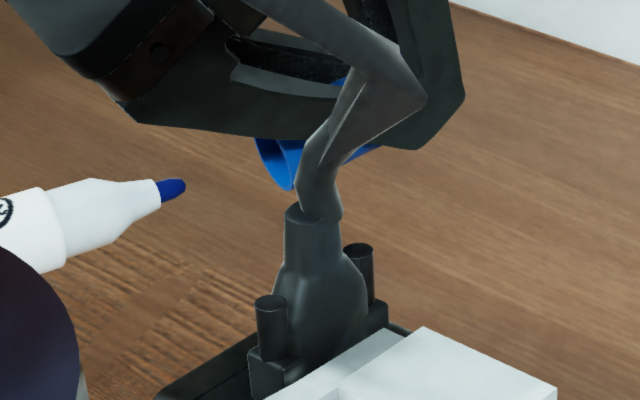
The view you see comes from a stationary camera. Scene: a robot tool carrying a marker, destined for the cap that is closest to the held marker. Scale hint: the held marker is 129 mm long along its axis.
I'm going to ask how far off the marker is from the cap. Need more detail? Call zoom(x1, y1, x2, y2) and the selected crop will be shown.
zoom(90, 20, 410, 340)
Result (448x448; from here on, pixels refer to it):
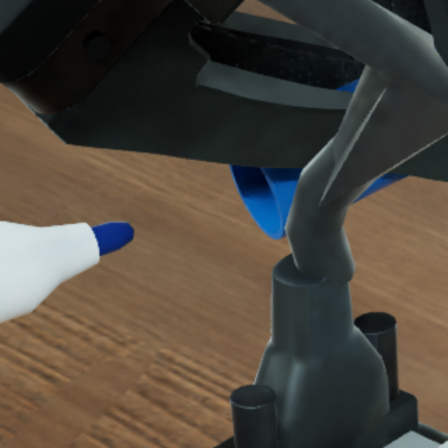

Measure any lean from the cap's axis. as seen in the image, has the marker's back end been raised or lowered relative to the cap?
it's been raised.

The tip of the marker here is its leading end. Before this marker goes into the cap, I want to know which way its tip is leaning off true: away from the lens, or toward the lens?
Away from the lens

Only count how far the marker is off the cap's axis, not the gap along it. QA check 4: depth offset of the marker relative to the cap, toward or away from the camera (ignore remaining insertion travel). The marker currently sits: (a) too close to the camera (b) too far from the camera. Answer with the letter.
b

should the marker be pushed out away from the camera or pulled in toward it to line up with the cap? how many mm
pulled in toward the camera, 3 mm

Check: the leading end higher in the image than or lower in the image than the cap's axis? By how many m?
higher, 0.002 m

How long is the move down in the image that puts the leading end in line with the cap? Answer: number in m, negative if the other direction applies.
+0.002

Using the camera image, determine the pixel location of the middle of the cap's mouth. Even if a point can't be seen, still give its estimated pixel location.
(254, 189)

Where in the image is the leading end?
(134, 229)

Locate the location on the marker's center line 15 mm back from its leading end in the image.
(32, 261)

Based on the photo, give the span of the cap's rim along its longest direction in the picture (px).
99 px

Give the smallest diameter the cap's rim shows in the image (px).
29 px

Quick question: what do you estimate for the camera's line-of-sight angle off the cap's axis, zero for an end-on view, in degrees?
73.1°

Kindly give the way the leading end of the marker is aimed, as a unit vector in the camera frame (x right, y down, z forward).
[0.87, -0.29, 0.39]

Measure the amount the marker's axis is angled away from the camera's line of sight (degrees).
70.7°

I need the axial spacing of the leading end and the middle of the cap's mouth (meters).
0.017 m

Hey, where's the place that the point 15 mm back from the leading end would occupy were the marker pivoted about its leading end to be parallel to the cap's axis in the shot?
(35, 276)

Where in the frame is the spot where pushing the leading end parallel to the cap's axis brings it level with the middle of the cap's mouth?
(242, 178)
